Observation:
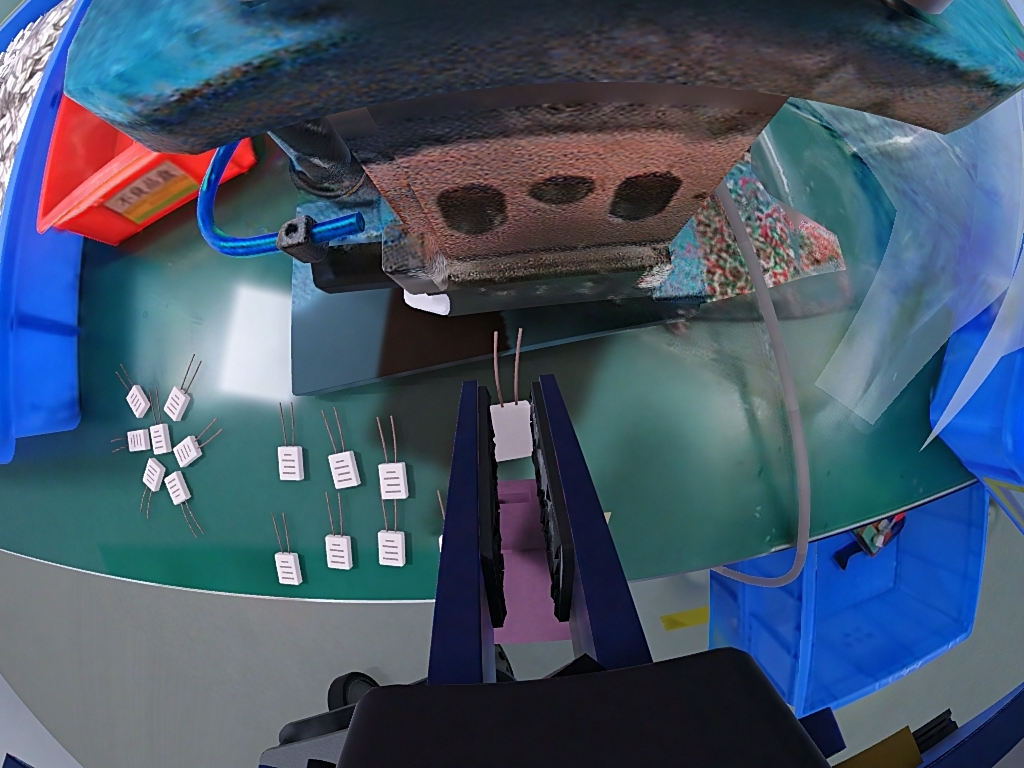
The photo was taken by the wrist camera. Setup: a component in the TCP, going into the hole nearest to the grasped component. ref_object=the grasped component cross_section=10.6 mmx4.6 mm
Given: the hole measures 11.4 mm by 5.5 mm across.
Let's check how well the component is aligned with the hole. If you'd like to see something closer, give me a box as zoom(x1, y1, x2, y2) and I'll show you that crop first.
zoom(370, 270, 650, 550)
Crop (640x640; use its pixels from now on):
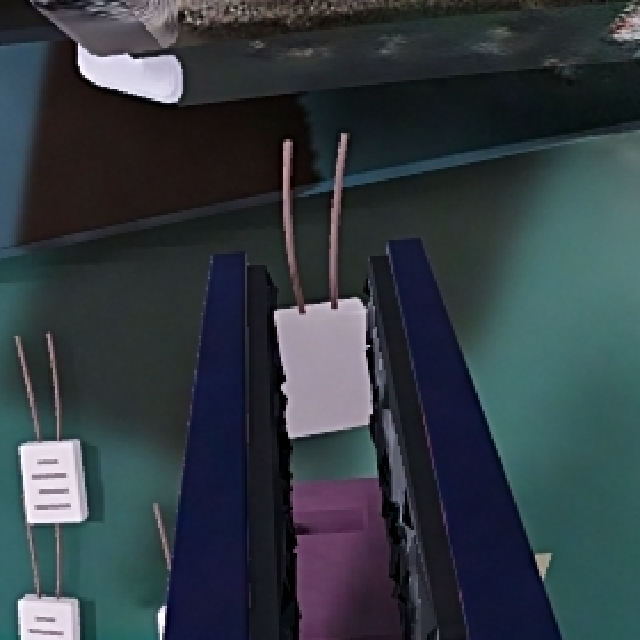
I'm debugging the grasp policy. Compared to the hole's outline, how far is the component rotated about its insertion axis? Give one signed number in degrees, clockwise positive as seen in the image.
-13°
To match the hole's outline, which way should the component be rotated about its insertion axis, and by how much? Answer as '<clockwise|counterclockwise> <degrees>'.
clockwise 13
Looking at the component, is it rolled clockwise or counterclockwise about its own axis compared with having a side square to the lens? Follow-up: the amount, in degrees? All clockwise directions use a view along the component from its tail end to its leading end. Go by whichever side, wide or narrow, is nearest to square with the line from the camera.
counterclockwise, 10°
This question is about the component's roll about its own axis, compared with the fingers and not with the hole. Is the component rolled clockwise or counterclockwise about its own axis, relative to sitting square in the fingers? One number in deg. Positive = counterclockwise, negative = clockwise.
10
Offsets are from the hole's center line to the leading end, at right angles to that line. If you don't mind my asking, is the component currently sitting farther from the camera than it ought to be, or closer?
closer
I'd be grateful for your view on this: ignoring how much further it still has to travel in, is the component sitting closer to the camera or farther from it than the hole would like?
closer
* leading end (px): (327, 424)
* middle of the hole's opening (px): (323, 521)
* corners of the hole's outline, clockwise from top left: (279, 512), (366, 507), (367, 530), (277, 536)
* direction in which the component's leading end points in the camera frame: [0.07, 0.93, 0.35]
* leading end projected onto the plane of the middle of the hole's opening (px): (338, 540)
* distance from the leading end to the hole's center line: 5.0 mm
